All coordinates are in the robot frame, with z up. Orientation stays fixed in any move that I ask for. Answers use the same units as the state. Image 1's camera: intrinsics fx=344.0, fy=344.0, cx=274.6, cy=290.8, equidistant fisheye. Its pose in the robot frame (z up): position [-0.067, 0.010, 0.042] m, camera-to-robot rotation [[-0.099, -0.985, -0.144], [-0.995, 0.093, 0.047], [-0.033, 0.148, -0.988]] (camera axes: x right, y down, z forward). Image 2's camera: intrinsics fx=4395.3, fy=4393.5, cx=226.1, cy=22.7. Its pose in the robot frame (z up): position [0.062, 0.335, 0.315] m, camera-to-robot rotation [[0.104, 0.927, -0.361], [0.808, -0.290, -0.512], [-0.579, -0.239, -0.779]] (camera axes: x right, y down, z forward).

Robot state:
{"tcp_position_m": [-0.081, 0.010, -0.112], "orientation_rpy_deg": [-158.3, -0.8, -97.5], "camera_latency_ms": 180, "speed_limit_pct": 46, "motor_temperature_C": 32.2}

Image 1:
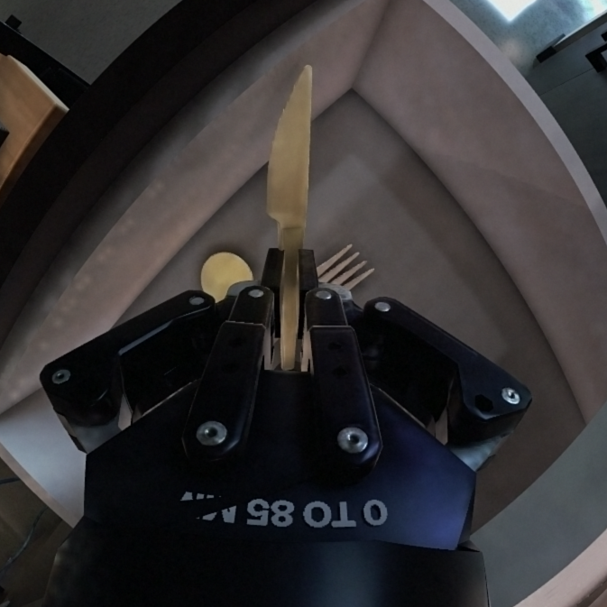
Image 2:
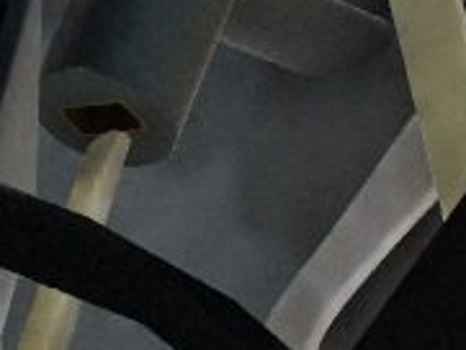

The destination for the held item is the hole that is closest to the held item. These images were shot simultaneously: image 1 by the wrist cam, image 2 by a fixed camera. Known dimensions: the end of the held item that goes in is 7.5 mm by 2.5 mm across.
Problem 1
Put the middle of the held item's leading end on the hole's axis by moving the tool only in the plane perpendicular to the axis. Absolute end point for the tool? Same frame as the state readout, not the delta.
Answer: [-0.082, 0.007, -0.112]
